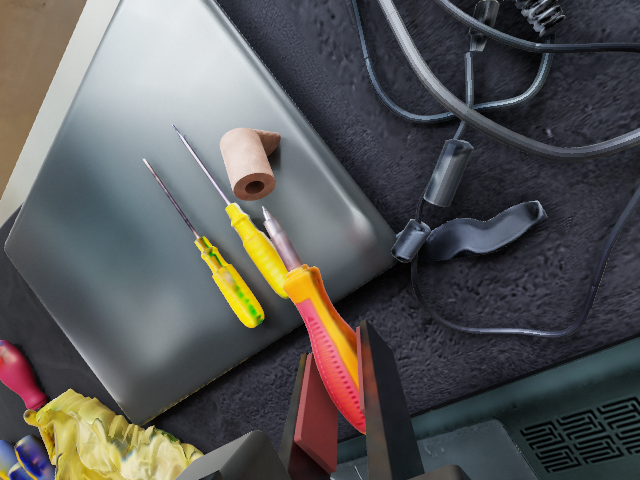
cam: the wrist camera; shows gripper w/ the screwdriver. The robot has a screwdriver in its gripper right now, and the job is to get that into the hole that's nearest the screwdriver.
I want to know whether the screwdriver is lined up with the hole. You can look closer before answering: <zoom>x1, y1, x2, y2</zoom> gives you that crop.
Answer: <zoom>220, 170, 320, 270</zoom>
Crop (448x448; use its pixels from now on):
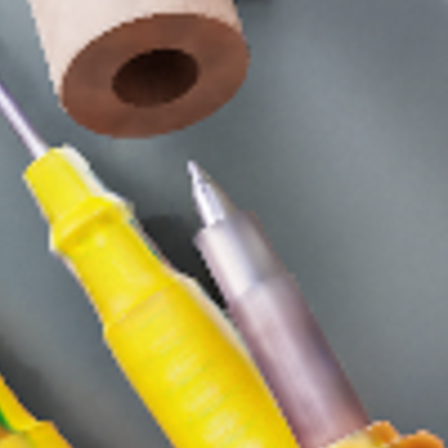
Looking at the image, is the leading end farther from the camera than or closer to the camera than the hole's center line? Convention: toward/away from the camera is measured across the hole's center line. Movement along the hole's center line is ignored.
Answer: Farther
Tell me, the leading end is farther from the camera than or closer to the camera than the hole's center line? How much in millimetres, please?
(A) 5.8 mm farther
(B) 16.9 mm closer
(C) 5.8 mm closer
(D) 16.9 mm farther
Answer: A
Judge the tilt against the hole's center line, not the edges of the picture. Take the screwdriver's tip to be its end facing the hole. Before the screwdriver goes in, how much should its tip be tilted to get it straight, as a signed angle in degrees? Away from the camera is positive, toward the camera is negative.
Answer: +16°
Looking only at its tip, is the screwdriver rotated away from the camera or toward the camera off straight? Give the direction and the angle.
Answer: Toward the camera, 16°
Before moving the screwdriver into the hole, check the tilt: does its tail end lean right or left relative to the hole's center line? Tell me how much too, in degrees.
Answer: Right, 9 deg
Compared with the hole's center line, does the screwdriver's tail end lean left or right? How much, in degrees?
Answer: Right, 9 deg
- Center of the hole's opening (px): (156, 78)
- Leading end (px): (191, 163)
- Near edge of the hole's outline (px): (147, 51)
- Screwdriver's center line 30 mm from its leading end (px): (321, 405)
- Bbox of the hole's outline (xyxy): [112, 48, 200, 106]
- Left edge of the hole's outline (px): (113, 91)
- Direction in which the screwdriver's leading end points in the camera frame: [-0.48, -0.87, 0.14]
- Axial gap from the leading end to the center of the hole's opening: 7.7 mm
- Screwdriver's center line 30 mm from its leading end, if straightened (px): (271, 402)
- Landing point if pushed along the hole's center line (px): (172, 107)
